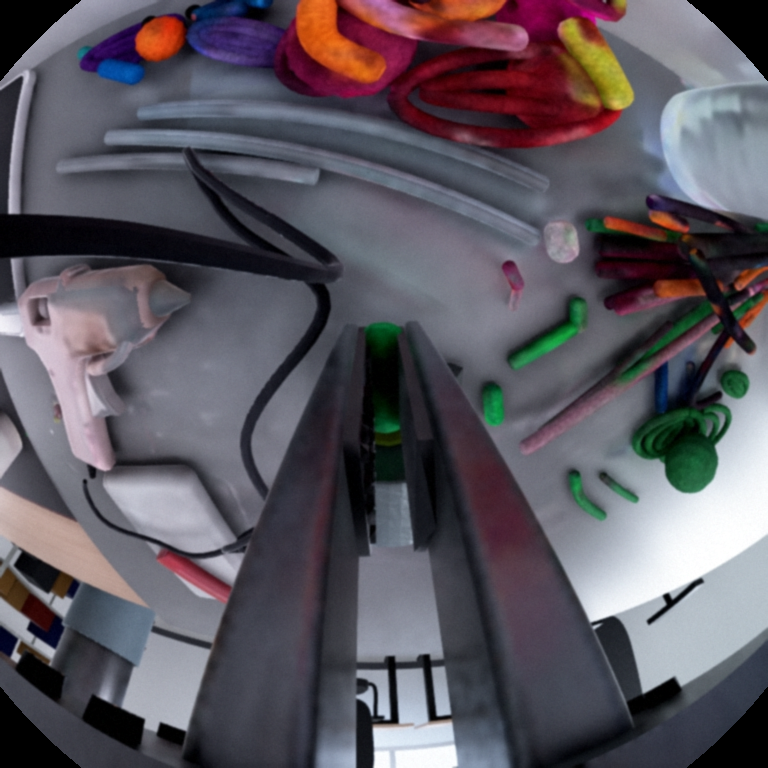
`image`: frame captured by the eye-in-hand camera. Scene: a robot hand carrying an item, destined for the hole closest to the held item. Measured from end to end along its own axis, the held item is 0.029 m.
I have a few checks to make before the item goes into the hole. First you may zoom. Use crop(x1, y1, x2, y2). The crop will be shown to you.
crop(240, 280, 530, 570)
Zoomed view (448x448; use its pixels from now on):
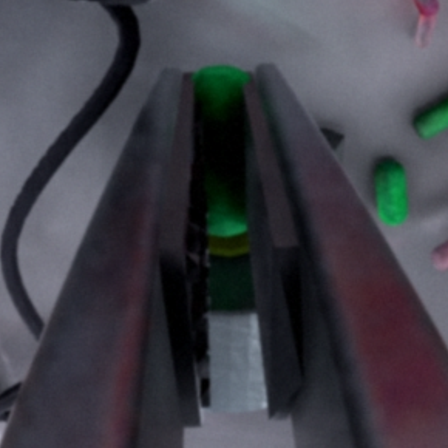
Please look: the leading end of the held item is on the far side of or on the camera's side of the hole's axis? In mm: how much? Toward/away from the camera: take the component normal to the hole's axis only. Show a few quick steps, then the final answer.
Leading end at [225, 227], hole at [226, 224]
Gap along the axis ≈ 6.7 mm
Pushed straight in, it lands at [225, 256]
Its miss has a component of 31.9 px towards the camera
Scale that way ≈ 3.11 px/mm
Offset = 31.9 / 3.11 = 10.3 mm
Final answer: 10.3 mm to the camera's side
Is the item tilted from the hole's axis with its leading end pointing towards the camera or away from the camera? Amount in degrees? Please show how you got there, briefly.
Leading end at [225, 227]
20 mm back along its center line: [220, 121]
If it were straight, that would be at [224, 124]
The difference has a component of 3.9 px away from the camera
At about 2.56 px/mm, that's 3.9 / 2.56 = 1.5 mm
Its rear end leans asin(1.5 / 20) = 4° that way, so its leading end points towards the camera
Final answer: 4° towards
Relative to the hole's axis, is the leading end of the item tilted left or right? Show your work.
Leading end at [225, 227]
20 mm back along its center line: [220, 121]
If it were straight, that would be at [224, 124]
The difference has a component of 3.3 px left
At about 6.23 px/mm, that's 3.3 / 6.23 = 0.5 mm
Its rear end leans asin(0.5 / 20) = 1° that way, so its leading end points right
Final answer: Right
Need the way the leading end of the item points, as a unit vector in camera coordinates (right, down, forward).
[0.04, 0.91, 0.41]
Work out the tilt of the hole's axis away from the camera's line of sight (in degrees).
55
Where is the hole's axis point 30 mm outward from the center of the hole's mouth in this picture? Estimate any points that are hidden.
[225, 83]
